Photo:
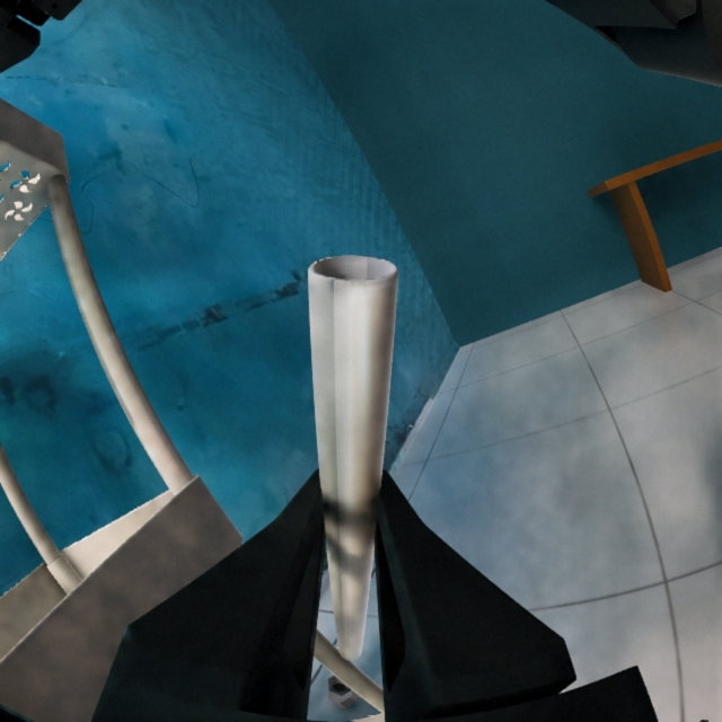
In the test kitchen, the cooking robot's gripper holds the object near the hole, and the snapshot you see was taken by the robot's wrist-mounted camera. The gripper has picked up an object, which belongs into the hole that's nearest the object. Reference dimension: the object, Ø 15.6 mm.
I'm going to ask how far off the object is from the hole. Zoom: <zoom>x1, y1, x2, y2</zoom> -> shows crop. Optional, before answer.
<zoom>290, 592, 420, 722</zoom>
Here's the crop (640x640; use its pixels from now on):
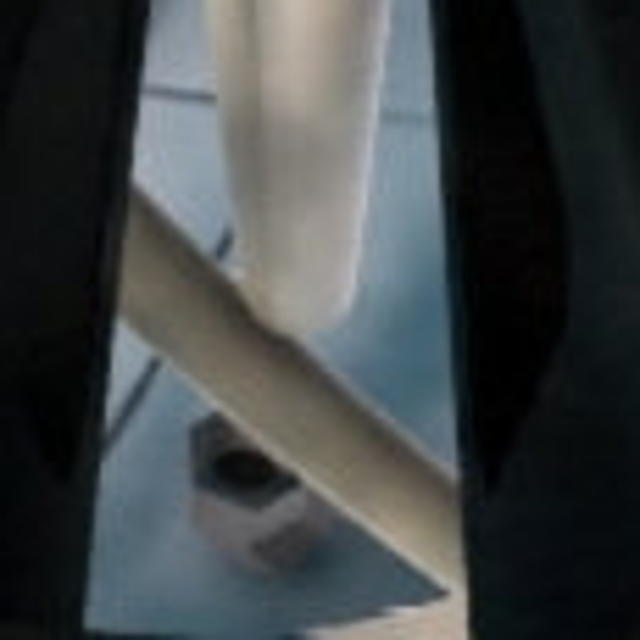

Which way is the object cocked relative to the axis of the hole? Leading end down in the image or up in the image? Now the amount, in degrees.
6° up

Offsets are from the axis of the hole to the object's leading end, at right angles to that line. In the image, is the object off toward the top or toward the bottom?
Bottom

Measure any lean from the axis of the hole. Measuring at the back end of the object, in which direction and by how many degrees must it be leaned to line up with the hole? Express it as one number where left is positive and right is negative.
-4°

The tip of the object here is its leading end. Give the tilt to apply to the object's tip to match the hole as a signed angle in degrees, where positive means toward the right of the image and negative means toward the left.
-4°
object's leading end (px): x=297, y=285
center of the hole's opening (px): x=250, y=453
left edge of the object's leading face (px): x=239, y=283
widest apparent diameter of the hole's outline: 85 px
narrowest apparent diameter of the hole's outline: 72 px
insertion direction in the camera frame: [-0.09, 0.90, 0.43]
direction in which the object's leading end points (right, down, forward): [-0.02, 0.85, 0.53]

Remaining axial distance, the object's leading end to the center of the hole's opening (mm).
Hard to tell from nearly end-on: roughly 123 to 166 mm. A look from the side would help.
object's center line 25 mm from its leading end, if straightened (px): x=310, y=226
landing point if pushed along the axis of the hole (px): x=248, y=491
